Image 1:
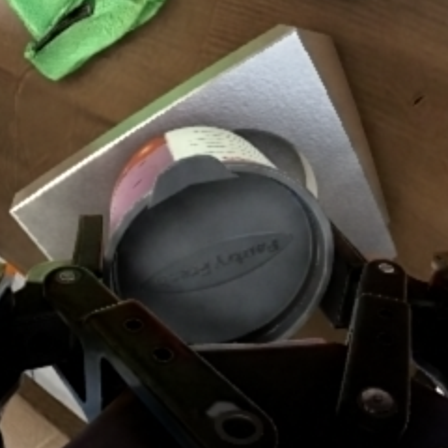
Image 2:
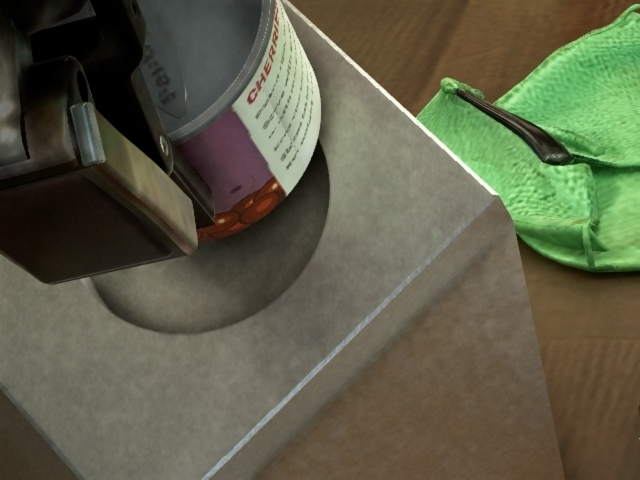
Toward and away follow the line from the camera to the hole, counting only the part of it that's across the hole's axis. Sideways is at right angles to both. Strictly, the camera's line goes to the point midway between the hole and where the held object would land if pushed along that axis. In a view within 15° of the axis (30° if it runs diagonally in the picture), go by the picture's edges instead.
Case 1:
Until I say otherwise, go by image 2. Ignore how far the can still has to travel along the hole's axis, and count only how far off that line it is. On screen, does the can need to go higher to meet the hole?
No
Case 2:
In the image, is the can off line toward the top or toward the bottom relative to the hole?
Toward the top
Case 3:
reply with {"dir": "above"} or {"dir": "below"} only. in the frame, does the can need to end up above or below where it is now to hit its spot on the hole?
{"dir": "below"}
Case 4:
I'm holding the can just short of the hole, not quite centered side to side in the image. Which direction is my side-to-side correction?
Leftward.
